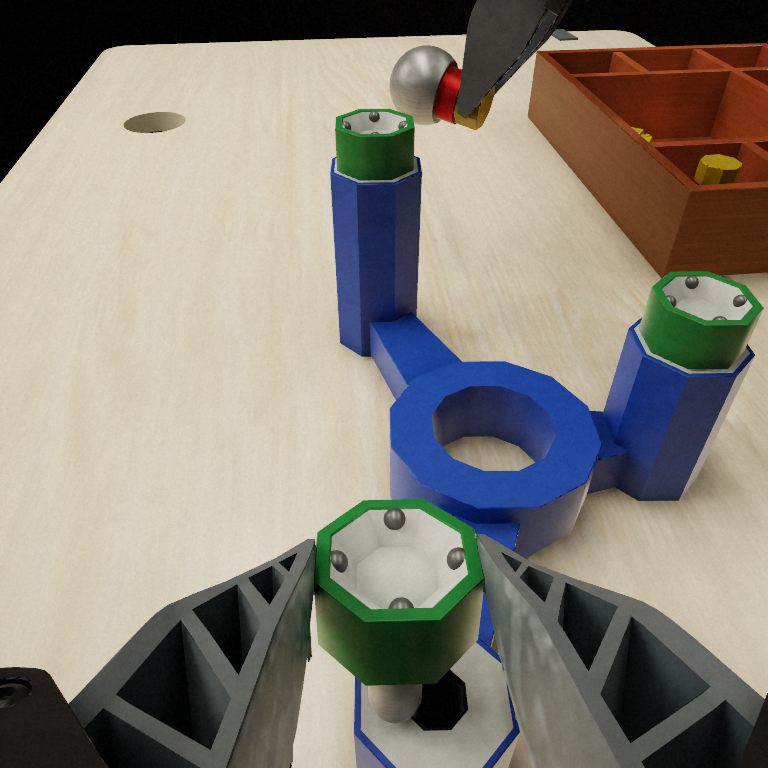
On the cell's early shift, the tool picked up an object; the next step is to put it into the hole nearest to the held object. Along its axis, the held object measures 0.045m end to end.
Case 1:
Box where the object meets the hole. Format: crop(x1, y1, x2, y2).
crop(260, 498, 530, 768)
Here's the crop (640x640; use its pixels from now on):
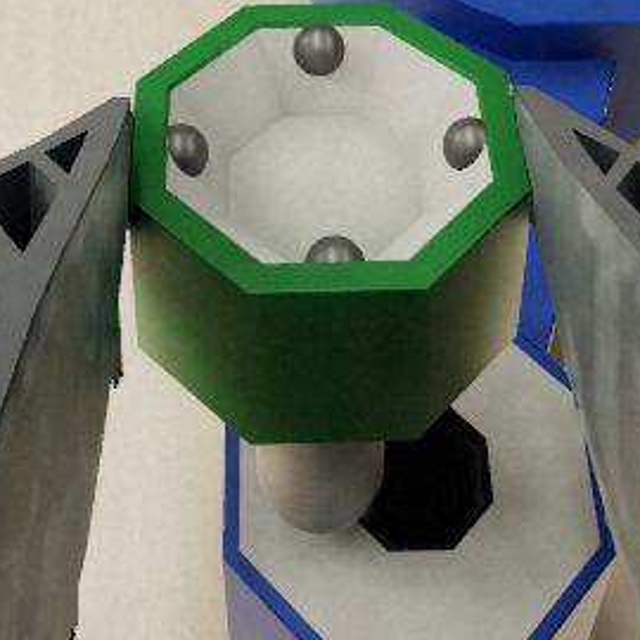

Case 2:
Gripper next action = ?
Swing the object's tail end 10° closer to the camera, pivoting on its bottom. Shift the object 8.7 mm right and 3.5 mm farther from the camera. Then guide it straight in.

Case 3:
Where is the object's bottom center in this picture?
[319, 485]

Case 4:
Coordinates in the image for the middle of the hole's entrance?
[414, 471]

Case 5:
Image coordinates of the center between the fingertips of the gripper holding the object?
[325, 187]

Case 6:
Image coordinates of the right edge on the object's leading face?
[376, 491]

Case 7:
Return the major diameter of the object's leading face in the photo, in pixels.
114 px

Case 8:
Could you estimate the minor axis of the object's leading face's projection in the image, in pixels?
106 px

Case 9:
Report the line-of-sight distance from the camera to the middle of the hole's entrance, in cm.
16.2 cm

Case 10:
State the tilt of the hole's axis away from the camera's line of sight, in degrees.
24°

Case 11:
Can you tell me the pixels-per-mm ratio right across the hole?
10.6

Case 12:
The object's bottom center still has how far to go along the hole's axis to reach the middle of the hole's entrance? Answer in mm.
3.0 mm

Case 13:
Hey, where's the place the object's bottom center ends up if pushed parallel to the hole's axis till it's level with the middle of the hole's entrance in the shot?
[319, 499]
